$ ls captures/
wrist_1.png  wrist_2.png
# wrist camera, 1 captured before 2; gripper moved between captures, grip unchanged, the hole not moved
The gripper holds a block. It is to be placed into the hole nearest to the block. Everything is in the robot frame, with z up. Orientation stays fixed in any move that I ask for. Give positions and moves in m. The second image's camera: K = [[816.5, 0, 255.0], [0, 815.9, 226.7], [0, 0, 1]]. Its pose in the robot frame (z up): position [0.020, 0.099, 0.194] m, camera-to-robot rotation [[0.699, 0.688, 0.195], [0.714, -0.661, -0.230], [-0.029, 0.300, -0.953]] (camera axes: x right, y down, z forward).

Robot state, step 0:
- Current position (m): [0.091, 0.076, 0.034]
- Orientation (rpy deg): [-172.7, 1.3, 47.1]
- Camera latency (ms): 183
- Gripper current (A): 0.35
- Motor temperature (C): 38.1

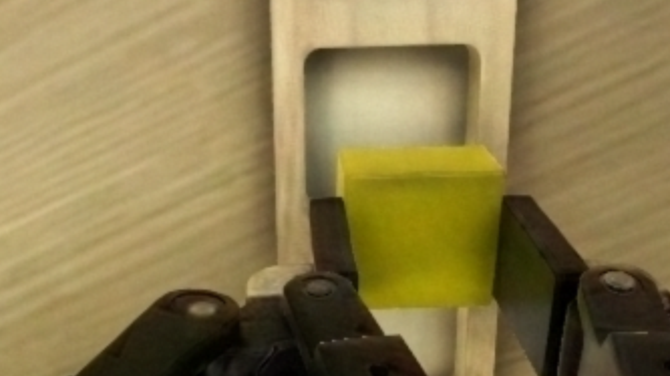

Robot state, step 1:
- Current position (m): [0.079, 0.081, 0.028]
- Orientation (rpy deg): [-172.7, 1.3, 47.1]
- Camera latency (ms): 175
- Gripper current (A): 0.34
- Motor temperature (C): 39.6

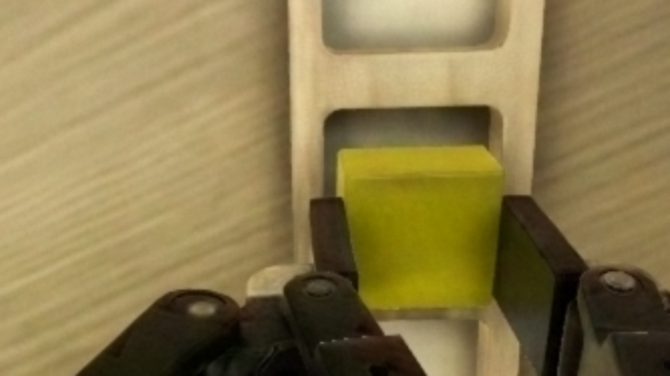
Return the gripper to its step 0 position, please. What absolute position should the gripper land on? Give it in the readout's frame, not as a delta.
[0.091, 0.076, 0.034]

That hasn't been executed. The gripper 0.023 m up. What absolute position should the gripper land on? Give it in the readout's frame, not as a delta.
[0.079, 0.081, 0.051]

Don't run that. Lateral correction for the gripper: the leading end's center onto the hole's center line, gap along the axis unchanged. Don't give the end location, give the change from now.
[-0.001, 0.003, 0.000]
